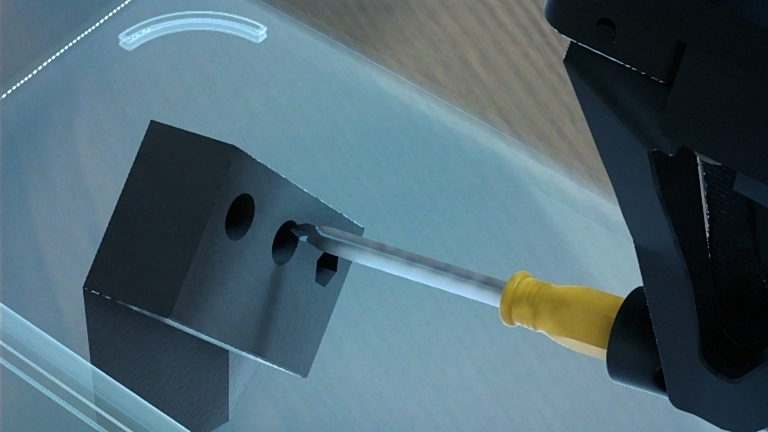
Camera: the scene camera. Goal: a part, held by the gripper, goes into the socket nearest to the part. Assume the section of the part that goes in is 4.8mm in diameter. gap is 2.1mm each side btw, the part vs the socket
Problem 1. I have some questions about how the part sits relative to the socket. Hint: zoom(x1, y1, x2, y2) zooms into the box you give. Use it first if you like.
zoom(230, 140, 430, 340)
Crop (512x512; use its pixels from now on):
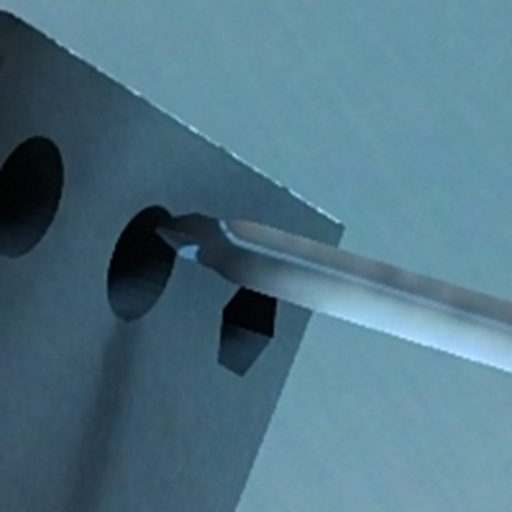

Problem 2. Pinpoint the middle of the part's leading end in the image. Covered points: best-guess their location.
(159, 226)

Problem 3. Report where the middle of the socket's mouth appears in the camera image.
(142, 263)

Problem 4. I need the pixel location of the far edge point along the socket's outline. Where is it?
(171, 273)

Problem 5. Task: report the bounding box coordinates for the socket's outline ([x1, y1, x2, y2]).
[107, 205, 176, 321]

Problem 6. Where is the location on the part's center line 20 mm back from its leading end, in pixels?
(382, 296)

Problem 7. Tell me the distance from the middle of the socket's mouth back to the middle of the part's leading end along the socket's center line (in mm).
1 mm

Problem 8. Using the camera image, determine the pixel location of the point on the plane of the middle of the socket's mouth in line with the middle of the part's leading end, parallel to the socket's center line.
(146, 222)

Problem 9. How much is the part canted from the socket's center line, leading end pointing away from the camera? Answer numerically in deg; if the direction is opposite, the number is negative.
1

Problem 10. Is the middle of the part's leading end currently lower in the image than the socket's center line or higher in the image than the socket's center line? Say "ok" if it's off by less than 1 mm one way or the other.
Higher

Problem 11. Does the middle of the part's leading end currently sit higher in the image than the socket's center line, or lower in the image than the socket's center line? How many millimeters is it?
Higher, 3 mm

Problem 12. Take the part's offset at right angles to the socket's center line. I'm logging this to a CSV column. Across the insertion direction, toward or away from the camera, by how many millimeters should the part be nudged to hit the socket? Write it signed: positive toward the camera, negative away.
-1

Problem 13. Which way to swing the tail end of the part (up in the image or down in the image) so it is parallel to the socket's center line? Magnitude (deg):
Down, 1°
